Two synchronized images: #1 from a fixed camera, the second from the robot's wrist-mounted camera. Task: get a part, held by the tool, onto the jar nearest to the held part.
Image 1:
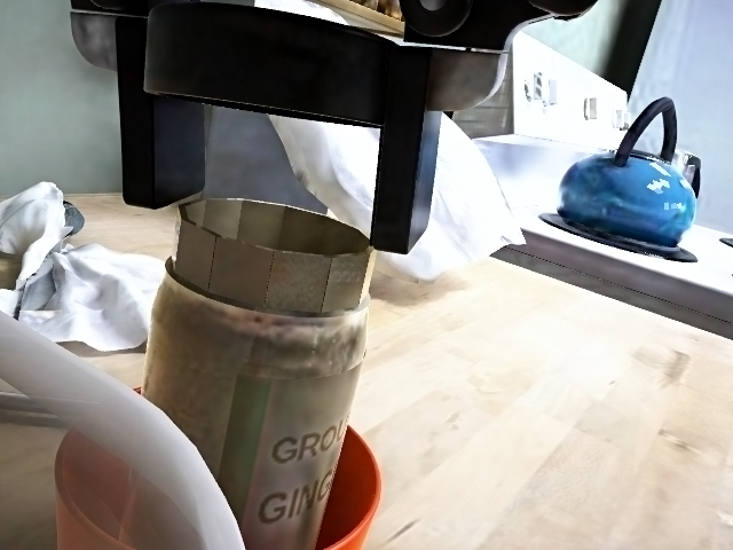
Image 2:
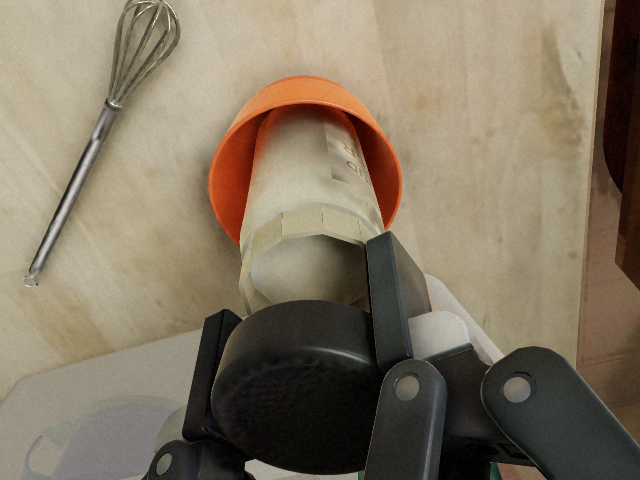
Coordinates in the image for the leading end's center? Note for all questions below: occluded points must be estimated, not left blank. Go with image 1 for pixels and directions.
[274, 114]

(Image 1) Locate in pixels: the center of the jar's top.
[280, 224]

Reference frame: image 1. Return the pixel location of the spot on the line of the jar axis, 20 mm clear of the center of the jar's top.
[297, 130]

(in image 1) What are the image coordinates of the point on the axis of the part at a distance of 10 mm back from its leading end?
[279, 61]

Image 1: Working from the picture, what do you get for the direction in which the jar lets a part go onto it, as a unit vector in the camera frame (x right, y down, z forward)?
[-0.21, 0.94, 0.28]

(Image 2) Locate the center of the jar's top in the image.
[314, 291]

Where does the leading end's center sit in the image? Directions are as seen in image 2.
[318, 368]

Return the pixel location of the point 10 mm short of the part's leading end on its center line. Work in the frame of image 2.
[314, 402]

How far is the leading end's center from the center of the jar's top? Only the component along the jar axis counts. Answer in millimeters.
22.5 mm

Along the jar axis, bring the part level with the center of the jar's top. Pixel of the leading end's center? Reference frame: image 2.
[315, 307]

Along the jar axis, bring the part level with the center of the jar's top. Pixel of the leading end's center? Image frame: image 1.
[256, 224]

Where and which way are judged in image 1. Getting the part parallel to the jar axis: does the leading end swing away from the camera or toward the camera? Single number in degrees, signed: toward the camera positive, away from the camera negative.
-5

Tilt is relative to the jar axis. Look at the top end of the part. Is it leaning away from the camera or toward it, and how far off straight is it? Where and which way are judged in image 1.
Away from the camera, 5 degrees

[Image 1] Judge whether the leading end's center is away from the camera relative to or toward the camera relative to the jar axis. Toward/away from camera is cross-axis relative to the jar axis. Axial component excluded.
Toward

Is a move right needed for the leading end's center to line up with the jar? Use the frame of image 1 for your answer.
Yes

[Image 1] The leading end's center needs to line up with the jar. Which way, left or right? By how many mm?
Right, 5.0 mm

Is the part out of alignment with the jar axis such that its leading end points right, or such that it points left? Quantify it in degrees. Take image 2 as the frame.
Right, 6°

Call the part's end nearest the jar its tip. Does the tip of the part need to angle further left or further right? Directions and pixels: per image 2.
Further left
